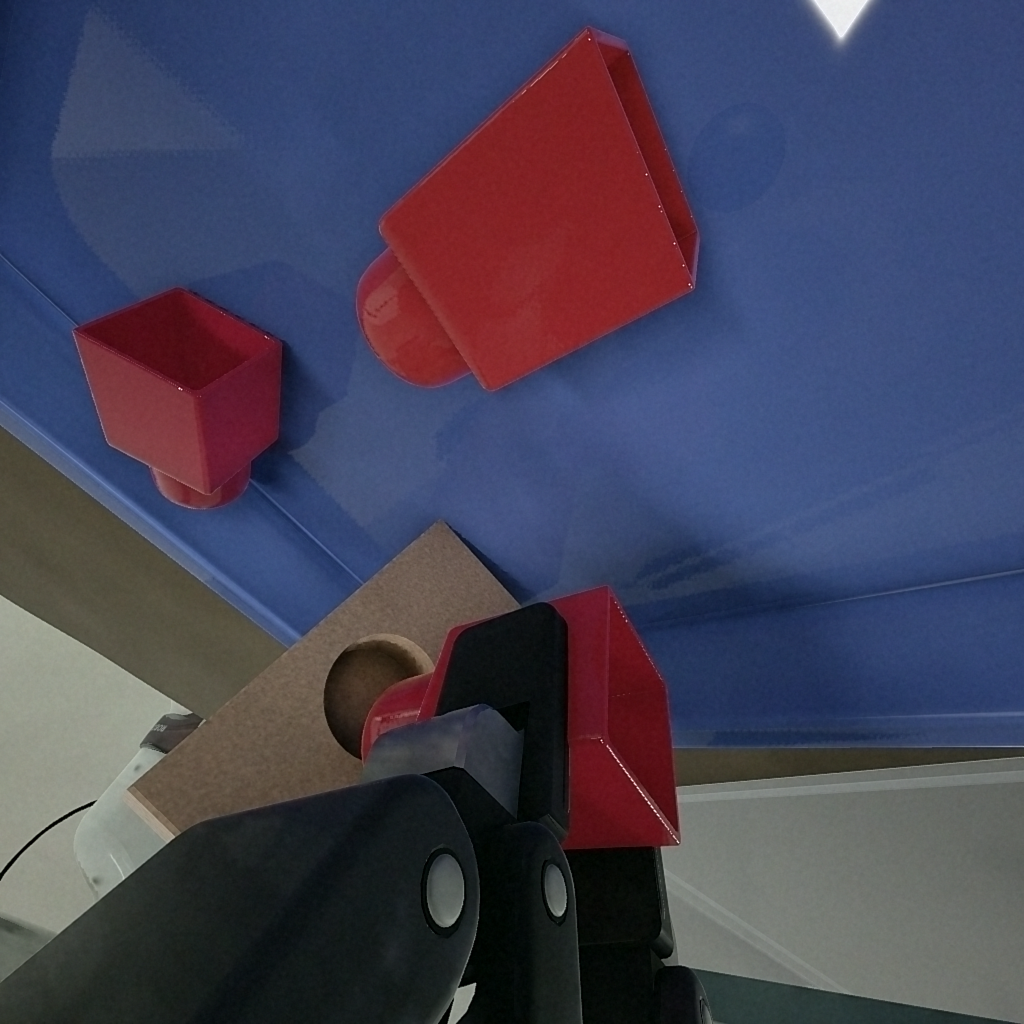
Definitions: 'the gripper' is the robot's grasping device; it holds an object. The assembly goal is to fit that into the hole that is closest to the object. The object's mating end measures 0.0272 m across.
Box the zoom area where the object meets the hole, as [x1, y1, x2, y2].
[220, 524, 720, 1024]
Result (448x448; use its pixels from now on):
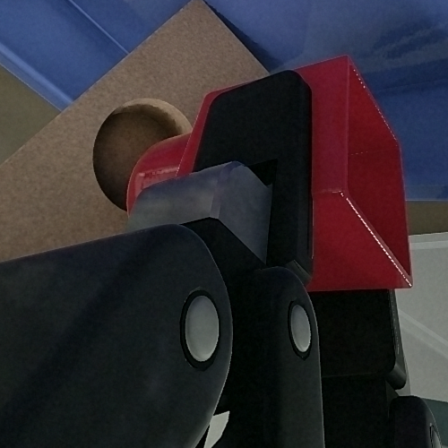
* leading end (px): [158, 198]
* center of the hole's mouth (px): [149, 152]
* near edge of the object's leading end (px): [123, 219]
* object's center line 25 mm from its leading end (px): [241, 184]
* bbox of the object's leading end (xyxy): [122, 148, 188, 253]
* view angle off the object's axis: 47°
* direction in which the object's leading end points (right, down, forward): [-0.85, 0.32, 0.41]
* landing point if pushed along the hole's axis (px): [139, 204]

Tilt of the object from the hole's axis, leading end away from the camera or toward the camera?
toward

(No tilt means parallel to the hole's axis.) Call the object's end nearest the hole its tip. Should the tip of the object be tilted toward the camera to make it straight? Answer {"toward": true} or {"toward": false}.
{"toward": false}

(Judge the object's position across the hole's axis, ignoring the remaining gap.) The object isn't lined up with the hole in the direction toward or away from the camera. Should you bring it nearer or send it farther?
Farther

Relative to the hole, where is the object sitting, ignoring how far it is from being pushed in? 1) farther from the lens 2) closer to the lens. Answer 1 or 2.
2

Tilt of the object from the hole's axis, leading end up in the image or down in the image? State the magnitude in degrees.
9° up

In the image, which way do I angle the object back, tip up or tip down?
Tip down
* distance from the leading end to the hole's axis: 13.4 mm
